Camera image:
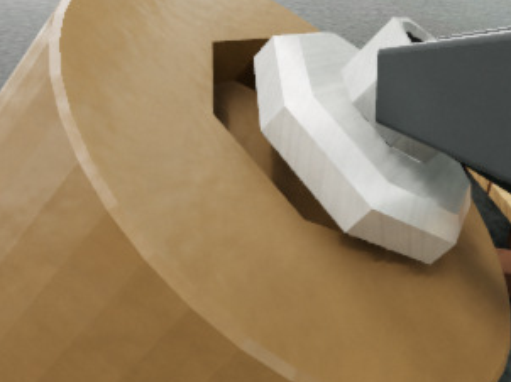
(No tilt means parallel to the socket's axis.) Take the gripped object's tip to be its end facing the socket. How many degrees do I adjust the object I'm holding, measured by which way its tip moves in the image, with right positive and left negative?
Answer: 2°

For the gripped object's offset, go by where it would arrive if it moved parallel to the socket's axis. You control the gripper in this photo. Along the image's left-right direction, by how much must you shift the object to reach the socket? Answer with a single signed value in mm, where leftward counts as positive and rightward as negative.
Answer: +6.0 mm

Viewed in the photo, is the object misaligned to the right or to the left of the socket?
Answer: Right

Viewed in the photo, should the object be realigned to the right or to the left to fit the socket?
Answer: Left

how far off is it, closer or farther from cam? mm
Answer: closer, 2.2 mm

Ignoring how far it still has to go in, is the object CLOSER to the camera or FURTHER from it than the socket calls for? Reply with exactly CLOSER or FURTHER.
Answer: CLOSER

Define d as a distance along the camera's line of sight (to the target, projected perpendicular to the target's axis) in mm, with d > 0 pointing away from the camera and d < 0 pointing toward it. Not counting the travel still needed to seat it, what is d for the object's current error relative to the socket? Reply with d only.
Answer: -2.2
